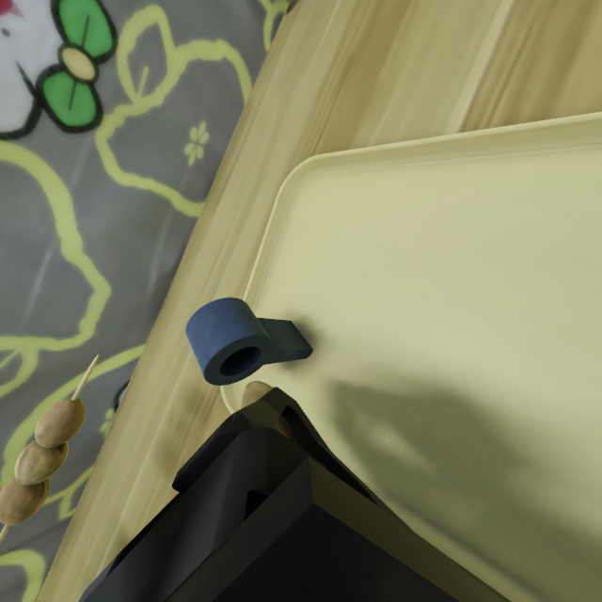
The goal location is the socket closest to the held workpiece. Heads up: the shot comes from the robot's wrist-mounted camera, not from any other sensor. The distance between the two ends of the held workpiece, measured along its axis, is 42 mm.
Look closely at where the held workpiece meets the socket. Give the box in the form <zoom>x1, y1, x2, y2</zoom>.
<zoom>190, 330, 290, 430</zoom>
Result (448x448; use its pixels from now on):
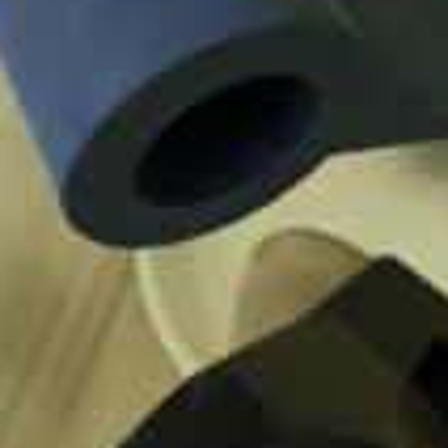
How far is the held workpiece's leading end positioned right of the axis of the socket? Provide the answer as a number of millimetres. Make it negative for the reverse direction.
-0.9
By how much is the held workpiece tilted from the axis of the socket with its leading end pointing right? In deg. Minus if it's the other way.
2
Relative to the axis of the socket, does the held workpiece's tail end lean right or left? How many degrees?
2 degrees left
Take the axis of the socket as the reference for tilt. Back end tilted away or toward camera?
away
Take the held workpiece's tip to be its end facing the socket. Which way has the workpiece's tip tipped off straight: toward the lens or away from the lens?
Toward the lens, by 4°.
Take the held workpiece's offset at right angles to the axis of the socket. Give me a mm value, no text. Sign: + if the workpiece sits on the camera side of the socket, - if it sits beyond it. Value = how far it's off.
4.5
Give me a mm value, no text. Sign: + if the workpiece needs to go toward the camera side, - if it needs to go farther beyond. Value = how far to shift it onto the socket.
-4.5
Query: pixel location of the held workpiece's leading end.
(271,236)
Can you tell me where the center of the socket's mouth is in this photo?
(227,140)
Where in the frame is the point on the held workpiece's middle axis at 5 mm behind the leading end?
(289,274)
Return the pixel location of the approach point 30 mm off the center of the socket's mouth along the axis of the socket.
(338,344)
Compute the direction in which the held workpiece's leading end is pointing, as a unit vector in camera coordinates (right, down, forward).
[-0.51, -0.69, 0.51]
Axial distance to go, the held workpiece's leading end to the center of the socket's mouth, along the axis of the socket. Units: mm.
16.6 mm
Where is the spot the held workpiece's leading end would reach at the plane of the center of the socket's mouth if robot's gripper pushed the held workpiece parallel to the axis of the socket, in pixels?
(212,127)
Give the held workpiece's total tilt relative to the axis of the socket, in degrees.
5
